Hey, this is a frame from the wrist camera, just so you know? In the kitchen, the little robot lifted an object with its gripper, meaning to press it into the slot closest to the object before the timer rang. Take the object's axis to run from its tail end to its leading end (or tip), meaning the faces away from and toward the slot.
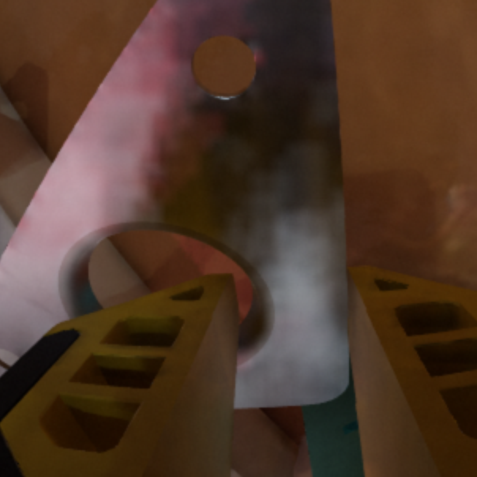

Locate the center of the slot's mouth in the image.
[384, 411]

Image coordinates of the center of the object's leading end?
[338, 393]

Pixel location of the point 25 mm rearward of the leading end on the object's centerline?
[253, 355]

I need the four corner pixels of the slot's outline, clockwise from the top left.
[342, 426], [427, 383], [430, 392], [344, 435]

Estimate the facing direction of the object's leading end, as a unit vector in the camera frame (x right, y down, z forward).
[0.79, 0.57, 0.24]

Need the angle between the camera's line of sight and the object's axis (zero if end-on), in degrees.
52

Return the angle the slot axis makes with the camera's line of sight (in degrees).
35

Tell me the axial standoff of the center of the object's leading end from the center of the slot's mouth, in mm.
25.2

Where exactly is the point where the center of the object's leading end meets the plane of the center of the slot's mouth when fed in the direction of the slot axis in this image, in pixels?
[393, 413]

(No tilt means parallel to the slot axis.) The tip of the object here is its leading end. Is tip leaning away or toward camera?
toward

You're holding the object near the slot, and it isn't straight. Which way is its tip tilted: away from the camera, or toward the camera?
toward

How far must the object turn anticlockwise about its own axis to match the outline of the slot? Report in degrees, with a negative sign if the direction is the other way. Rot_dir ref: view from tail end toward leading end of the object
-1

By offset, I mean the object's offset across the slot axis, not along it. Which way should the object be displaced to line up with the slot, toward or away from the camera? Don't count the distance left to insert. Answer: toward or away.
away

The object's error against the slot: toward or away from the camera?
Toward

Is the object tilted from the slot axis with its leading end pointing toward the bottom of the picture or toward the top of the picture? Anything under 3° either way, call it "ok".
ok

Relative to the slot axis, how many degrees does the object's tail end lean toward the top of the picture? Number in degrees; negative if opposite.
1
